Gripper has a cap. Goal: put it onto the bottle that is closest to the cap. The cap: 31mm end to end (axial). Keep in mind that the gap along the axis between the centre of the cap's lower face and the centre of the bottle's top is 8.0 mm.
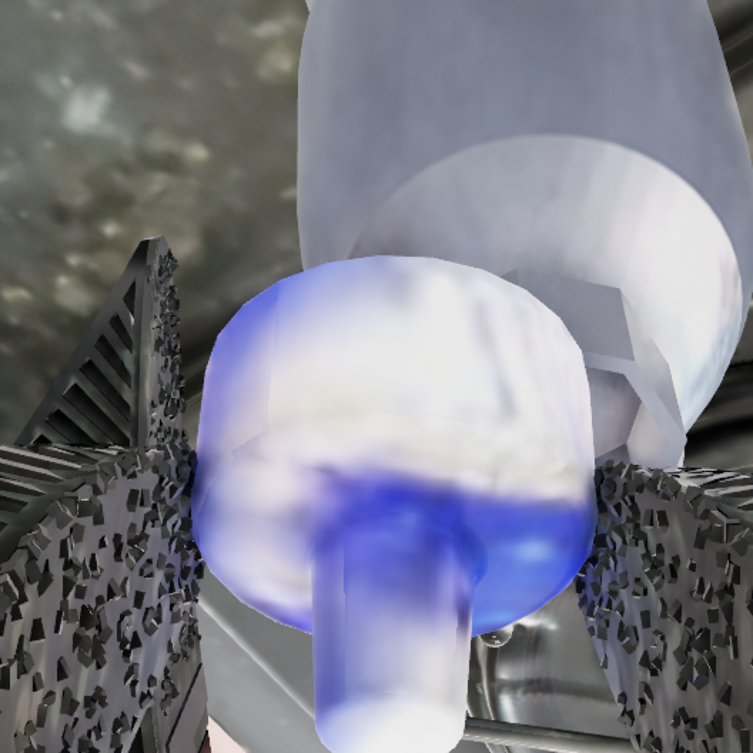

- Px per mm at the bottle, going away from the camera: 9.4
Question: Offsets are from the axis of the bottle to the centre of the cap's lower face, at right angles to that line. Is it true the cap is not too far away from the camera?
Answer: Yes
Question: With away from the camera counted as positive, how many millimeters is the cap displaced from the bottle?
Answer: -14 mm
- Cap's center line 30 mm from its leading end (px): [389, 722]
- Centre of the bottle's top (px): [544, 460]
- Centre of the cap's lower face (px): [397, 386]
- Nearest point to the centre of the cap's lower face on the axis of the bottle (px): [551, 516]
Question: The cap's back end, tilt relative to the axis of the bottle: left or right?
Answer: Left
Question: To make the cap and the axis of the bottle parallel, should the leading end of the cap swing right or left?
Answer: Left
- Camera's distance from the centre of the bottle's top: 15.1 cm
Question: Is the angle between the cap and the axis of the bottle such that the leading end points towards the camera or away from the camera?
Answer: Towards
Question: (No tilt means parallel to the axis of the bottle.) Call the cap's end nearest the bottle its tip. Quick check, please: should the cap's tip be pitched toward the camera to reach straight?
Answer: No
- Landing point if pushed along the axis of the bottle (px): [397, 333]
